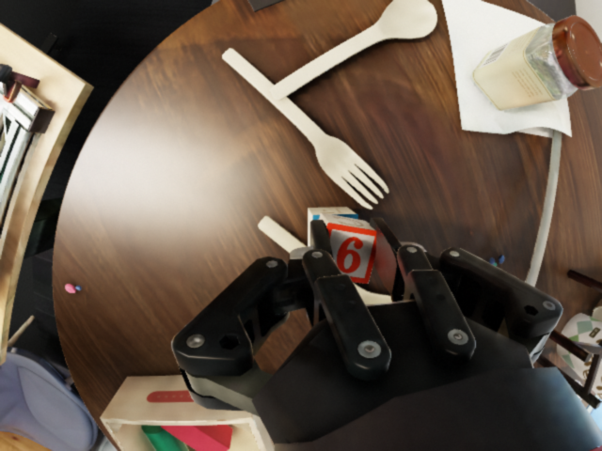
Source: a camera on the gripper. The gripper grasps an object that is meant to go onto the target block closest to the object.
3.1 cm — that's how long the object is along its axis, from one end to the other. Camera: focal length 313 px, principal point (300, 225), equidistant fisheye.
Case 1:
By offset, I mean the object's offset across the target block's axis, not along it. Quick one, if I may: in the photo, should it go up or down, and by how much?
Up, 1.0 mm
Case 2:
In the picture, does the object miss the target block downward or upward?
It misses downward in the picture.
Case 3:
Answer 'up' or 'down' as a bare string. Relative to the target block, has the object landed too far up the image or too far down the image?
down
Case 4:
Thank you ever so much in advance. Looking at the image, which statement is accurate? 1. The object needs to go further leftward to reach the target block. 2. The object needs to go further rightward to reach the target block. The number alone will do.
1
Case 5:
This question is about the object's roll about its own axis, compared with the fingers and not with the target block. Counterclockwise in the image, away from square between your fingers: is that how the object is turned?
No
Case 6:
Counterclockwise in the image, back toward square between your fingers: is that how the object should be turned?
Yes
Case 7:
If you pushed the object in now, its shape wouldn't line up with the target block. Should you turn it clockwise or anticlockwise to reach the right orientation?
Turn it anticlockwise.
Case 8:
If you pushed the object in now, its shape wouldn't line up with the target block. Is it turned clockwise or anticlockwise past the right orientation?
It's turned clockwise past it.
